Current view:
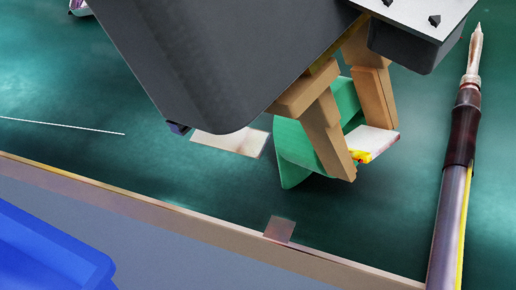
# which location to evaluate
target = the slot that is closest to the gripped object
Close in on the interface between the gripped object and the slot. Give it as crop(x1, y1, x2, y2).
crop(270, 80, 400, 210)
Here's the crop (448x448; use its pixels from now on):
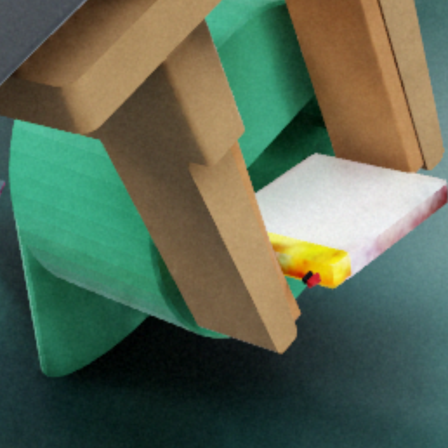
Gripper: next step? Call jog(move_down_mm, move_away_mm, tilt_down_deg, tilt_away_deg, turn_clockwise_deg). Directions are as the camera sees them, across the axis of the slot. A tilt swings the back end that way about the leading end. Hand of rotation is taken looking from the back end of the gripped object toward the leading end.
jog(-4.1, 1.3, 1, -1, -17)
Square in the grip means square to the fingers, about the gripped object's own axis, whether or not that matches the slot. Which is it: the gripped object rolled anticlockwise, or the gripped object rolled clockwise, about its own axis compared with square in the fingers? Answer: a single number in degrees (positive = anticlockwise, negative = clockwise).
-17
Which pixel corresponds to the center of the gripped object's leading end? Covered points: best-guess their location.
(256,200)
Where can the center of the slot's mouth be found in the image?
(267,172)
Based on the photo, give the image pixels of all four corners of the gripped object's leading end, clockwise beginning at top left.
(193,229), (313,147), (313,173), (195,255)
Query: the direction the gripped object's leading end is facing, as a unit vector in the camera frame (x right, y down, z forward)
[-0.70, -0.26, 0.67]
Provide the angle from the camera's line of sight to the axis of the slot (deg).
57°
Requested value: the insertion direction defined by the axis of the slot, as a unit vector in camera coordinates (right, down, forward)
[-0.69, -0.27, 0.68]
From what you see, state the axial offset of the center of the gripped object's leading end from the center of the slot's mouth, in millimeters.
0.5 mm
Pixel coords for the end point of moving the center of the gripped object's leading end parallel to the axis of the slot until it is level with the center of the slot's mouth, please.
(253,199)
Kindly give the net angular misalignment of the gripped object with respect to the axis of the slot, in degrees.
1°
